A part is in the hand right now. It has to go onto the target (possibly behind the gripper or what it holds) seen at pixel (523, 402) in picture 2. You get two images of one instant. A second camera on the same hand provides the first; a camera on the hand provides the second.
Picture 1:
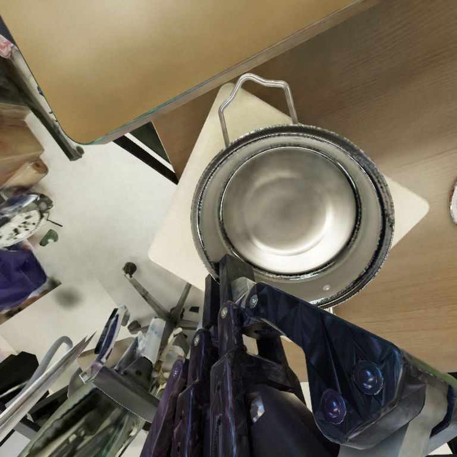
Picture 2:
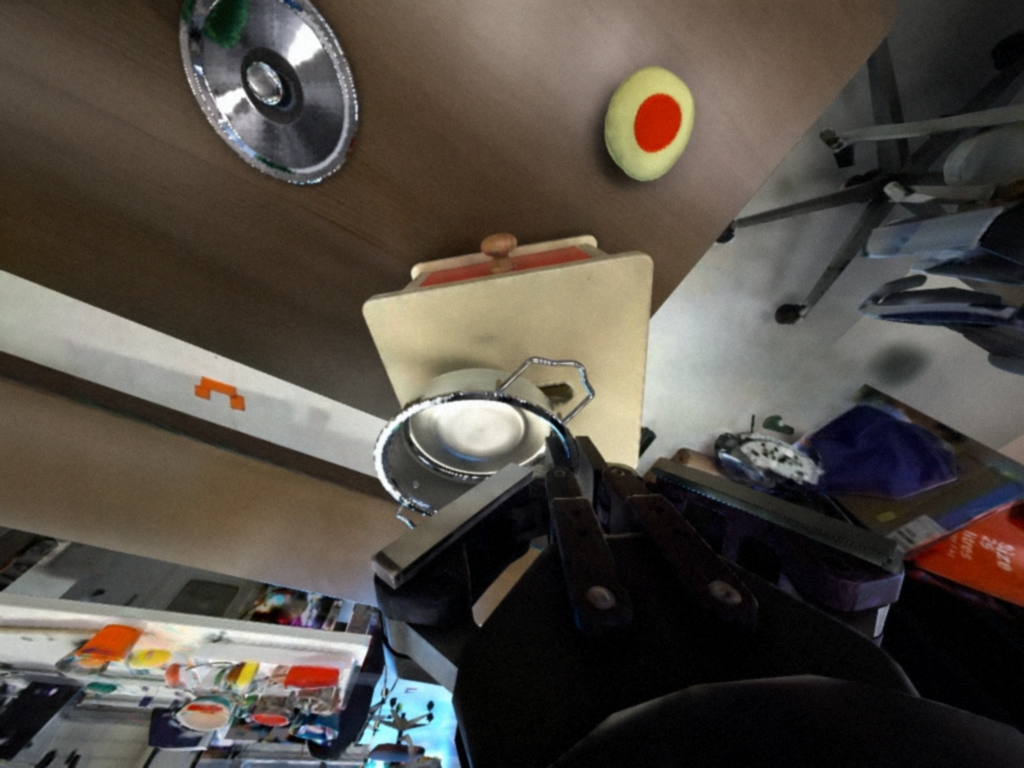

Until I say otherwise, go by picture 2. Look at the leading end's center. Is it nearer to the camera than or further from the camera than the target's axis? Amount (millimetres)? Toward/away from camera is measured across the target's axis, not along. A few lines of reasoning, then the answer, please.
Picture 2: leading end at (481, 428), target at (523, 402)
Picture 1: leading end at (284, 215), target at (265, 236)
Let g be the gap along the axis, d the offset away from picture 2's camera, and s the offset to the right in picture 2
s ≈ -24.9 mm
In picture 2 it looks 12.0 mm out along the axis: 0.57 g + 0.81 d + 0.09 s = 12.0
In picture 1 it looks -14.2 mm out along the axis: 0.4 g - 0.49 d + 0.78 s = -14.2
Solving: g = 18.6 mm, d = 4.5 mm
So: further, 4.5 mm
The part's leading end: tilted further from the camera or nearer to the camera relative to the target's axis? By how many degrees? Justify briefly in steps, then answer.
If it were straight, the part would be seen about 40° from end-on
It's seen about 45° from end-on
Its rear end leans 45 - 40 = 5° further from the camera, so its leading end points nearer to the camera
So: nearer, 5°
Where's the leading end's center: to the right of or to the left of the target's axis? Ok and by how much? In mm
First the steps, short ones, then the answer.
Leading end at (481, 428), target at (523, 402)
Gap along the axis ≈ 18.4 mm
Pushed straight on, it lands at (482, 409)
Its miss has a component of 40.4 px to the left
Scale that way ≈ 1.62 px/mm
Offset = 40.4 / 1.62 = 24.9 mm
So: left, 24.9 mm
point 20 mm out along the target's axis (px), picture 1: (263, 247)
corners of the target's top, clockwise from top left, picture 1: (224, 76), (436, 204), (292, 345), (144, 257)
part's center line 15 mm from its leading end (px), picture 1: (282, 222)
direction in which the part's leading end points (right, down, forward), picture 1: [0.28, -0.30, 0.91]
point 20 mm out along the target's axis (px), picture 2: (525, 423)
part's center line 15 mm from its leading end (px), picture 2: (479, 449)
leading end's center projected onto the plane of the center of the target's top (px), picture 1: (283, 207)
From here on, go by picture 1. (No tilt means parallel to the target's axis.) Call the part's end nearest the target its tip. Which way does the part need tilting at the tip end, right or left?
Left
